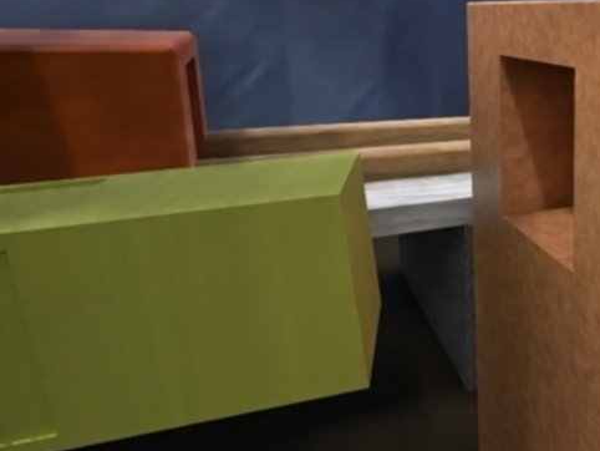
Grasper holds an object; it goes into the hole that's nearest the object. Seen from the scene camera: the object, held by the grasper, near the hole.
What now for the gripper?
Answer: Swing the object's rear end 14° toward the camera, pivoting on its leading end. Shift the object 13.5 mm up in the image and 12.9 mm toward the camera. Then slide it straight in.
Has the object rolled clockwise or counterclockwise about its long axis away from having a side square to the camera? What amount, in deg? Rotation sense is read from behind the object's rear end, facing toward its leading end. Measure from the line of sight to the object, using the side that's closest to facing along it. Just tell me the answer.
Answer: Clockwise, 20°
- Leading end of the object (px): x=363, y=257
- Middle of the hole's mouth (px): x=533, y=153
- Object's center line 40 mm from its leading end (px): x=64, y=300
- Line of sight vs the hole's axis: 68°
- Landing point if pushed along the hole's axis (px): x=516, y=232
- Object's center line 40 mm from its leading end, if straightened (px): x=33, y=310
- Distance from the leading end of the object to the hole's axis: 18.6 mm
